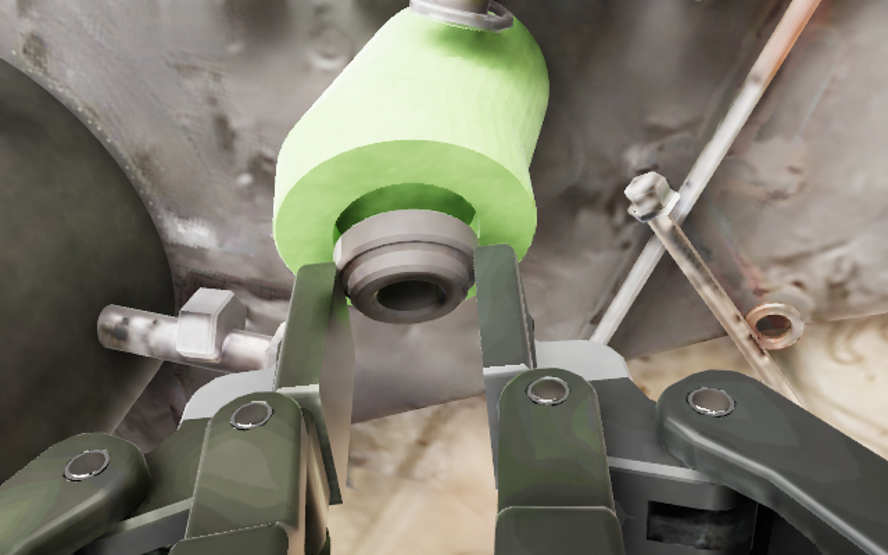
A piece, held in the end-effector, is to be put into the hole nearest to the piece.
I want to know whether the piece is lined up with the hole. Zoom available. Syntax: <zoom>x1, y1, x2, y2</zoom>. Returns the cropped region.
<zoom>280, 130, 570, 420</zoom>
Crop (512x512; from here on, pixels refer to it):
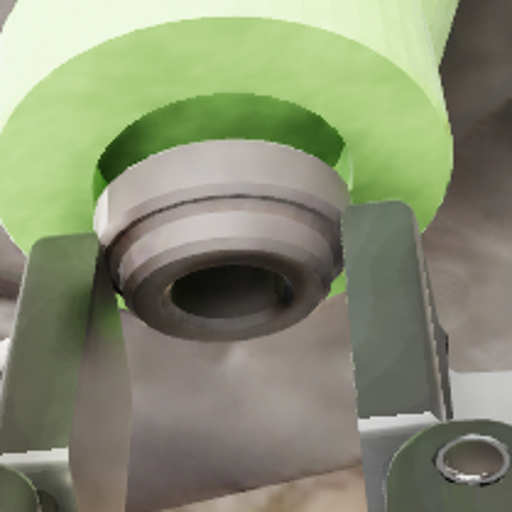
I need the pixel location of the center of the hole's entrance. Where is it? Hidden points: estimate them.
(223, 186)
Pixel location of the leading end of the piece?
(223, 208)
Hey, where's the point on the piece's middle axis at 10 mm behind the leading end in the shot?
(227, 298)
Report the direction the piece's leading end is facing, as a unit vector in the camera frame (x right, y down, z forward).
[-0.07, -0.86, 0.50]
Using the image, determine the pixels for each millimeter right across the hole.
10.2
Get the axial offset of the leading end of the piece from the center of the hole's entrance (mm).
2.4 mm
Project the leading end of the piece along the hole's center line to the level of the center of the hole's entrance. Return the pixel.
(222, 190)
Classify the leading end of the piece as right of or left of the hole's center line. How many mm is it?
Left, 0.1 mm
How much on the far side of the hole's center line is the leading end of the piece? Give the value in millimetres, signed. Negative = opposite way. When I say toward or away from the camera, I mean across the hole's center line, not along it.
0.5
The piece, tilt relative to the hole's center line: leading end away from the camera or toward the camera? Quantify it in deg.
Toward, 8°
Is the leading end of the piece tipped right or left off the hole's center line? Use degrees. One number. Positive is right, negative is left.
1
